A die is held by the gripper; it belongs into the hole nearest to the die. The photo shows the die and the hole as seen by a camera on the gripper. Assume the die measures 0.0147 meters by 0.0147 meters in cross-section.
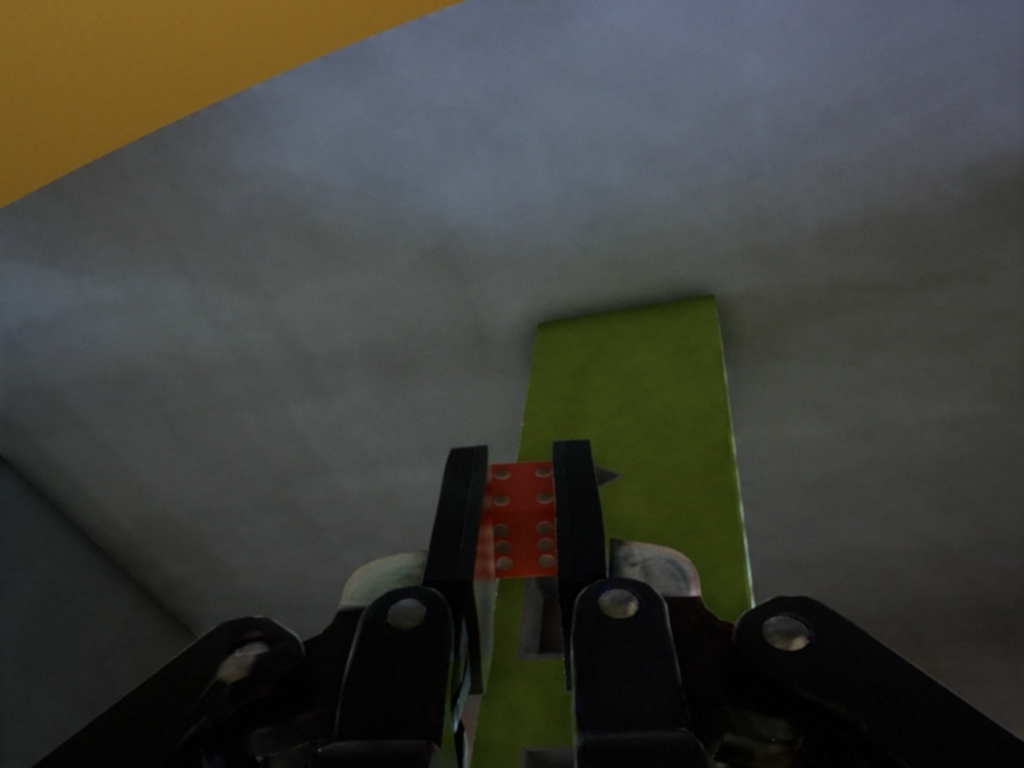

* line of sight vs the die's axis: 48°
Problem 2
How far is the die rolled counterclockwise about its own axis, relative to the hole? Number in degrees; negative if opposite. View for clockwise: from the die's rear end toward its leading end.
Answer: 9
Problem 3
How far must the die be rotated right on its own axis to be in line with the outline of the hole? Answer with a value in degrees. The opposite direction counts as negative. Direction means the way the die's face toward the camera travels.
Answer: -9
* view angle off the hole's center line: 35°
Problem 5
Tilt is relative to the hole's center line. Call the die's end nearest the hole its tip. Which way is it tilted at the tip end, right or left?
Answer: left
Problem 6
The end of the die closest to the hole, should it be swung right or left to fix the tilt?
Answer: It should be swung right.
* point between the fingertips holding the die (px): [523, 488]
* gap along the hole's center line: 0.015 m
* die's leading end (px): [526, 549]
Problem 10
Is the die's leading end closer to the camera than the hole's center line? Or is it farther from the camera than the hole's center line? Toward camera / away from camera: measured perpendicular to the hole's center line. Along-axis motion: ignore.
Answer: farther
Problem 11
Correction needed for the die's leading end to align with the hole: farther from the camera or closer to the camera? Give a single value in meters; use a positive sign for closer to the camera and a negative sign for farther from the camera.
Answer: 0.005
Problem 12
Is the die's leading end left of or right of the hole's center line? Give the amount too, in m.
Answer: left, 0.003 m
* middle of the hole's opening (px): [571, 609]
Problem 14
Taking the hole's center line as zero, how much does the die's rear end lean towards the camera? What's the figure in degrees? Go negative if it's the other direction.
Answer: -7
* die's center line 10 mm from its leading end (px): [522, 506]
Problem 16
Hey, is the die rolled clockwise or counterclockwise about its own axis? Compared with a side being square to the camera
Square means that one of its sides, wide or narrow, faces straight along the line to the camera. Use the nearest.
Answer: clockwise
